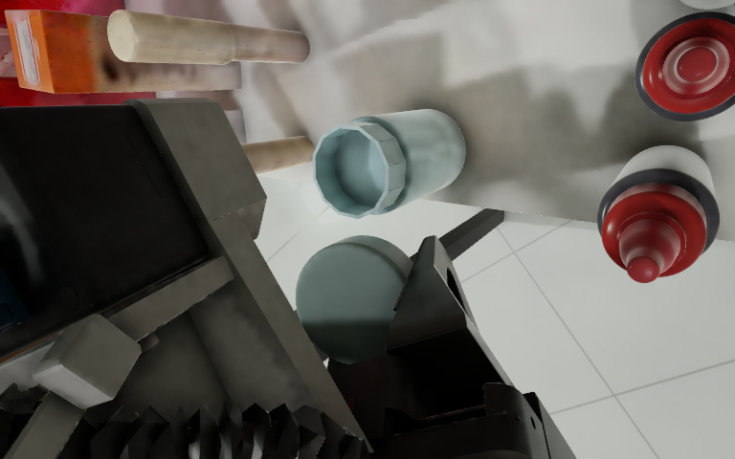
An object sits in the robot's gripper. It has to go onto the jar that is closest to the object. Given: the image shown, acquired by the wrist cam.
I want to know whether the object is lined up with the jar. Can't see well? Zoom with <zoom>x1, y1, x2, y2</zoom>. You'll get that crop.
<zoom>170, 29, 600, 459</zoom>
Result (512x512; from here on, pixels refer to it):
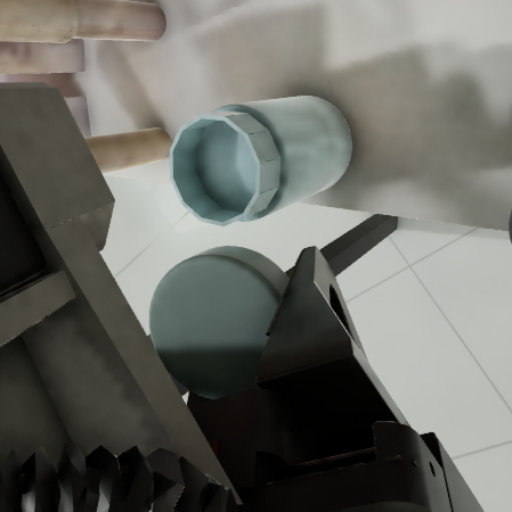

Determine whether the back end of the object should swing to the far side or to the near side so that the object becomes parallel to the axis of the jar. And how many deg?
16° to the far side

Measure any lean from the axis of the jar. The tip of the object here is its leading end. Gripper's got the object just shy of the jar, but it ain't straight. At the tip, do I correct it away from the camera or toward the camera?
Toward

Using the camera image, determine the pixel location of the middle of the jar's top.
(212, 171)

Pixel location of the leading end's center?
(234, 313)

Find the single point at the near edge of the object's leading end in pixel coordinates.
(296, 289)

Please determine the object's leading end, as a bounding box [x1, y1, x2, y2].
[172, 244, 303, 380]

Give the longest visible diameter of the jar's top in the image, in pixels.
112

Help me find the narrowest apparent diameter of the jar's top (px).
89

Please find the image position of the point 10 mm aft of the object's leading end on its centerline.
(223, 323)

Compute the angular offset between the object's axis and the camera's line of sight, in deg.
26

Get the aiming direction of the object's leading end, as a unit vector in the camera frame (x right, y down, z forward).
[0.34, -0.16, 0.93]

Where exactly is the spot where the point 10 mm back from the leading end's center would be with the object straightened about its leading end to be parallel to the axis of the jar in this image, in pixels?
(215, 326)

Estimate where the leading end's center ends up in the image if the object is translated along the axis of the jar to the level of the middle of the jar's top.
(261, 295)
